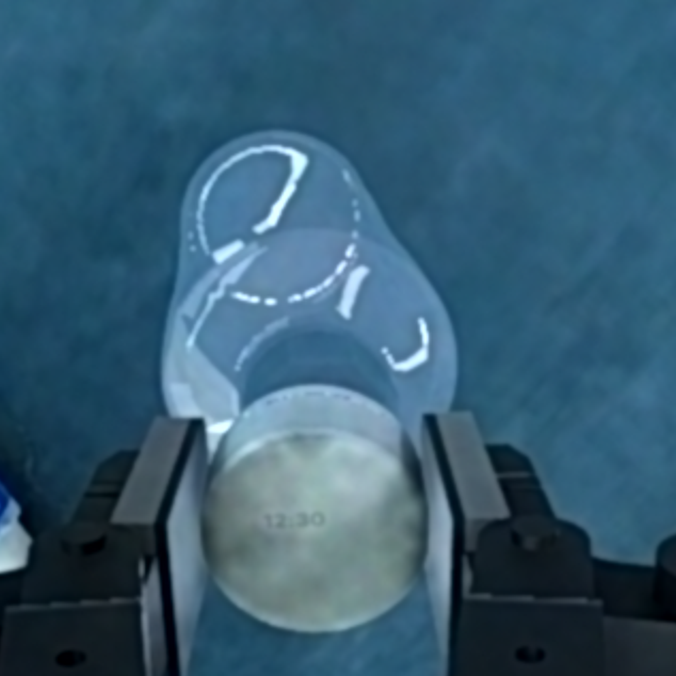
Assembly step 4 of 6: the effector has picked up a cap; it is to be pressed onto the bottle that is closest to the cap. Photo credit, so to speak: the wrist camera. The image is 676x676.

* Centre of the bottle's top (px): (322, 428)
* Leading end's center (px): (315, 483)
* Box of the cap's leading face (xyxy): [210, 384, 422, 574]
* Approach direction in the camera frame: [-0.07, -0.27, 0.96]
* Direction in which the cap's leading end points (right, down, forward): [0.01, -0.29, 0.96]
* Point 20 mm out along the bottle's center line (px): (333, 481)

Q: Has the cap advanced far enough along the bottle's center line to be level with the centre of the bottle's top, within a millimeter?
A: No
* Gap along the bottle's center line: 15.8 mm
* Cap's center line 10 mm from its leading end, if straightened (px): (320, 513)
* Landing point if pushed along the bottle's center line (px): (308, 441)

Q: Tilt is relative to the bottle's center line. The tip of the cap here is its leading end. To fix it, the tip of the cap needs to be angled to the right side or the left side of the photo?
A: It needs to be angled to the left side.

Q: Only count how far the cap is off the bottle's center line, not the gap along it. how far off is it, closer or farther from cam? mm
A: farther, 1.8 mm
